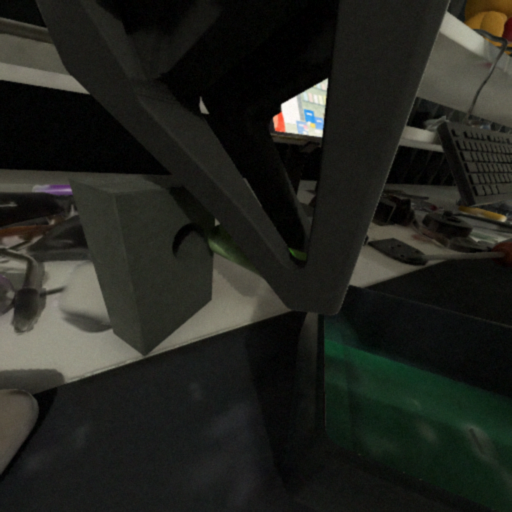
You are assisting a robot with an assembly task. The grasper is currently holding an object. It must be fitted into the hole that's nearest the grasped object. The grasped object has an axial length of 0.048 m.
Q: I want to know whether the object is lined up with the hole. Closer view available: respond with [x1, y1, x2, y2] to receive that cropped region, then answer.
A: [140, 170, 250, 280]
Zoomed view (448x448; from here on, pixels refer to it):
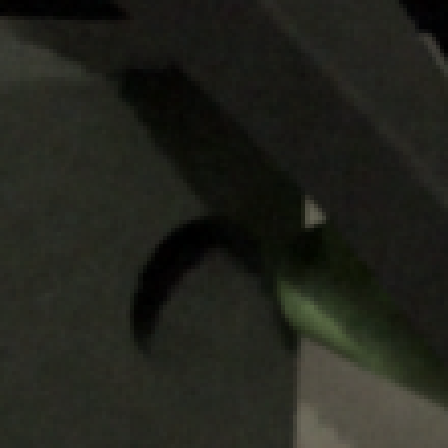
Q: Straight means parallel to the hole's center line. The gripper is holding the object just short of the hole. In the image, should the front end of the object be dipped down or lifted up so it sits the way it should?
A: down
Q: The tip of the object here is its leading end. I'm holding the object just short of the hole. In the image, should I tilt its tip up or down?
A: Down
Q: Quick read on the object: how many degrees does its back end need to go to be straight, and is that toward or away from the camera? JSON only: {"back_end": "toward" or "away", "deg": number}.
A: {"back_end": "away", "deg": 13.5}
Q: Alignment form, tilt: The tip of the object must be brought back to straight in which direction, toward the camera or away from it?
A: The tip must be brought back 13.5° toward the camera.
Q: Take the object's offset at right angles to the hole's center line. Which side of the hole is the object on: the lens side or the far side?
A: the far side
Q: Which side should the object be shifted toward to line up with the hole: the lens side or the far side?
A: the lens side
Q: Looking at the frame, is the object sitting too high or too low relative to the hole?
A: Too high
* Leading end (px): (318, 269)
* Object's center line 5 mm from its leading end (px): (349, 283)
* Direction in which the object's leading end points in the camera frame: [-0.75, -0.35, 0.56]
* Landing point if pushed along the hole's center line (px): (279, 255)
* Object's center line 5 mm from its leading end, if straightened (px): (357, 283)
